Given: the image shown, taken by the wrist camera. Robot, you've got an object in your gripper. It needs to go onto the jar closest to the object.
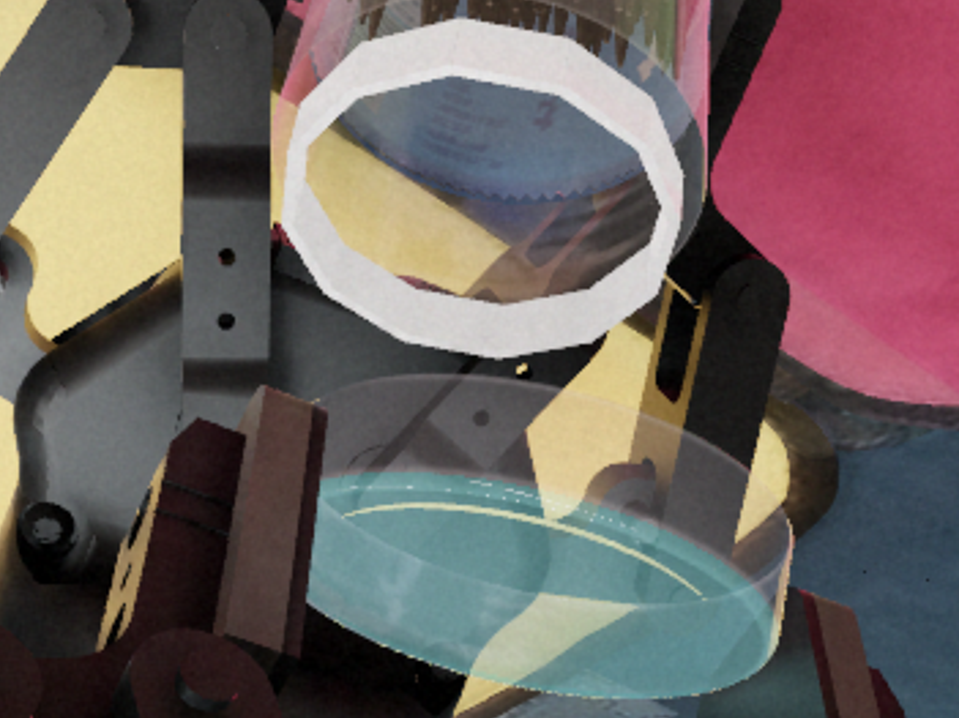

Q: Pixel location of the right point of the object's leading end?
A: (788, 557)
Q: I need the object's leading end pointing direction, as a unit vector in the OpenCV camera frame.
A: [0.22, -0.87, 0.43]
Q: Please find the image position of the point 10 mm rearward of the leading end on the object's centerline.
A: (516, 586)
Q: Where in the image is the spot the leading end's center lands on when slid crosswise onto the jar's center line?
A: (435, 485)
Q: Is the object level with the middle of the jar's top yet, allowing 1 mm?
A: no
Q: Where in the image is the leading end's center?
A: (535, 500)
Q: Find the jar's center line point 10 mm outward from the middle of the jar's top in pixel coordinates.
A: (467, 283)
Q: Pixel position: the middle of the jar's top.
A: (476, 224)
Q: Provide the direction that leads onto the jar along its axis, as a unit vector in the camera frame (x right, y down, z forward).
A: [0.12, -0.76, 0.64]
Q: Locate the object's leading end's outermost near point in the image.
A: (552, 383)
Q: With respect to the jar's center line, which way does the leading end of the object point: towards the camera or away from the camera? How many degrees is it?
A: 14° towards
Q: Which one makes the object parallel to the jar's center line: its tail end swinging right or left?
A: right
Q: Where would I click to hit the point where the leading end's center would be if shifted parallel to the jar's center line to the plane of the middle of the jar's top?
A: (566, 238)
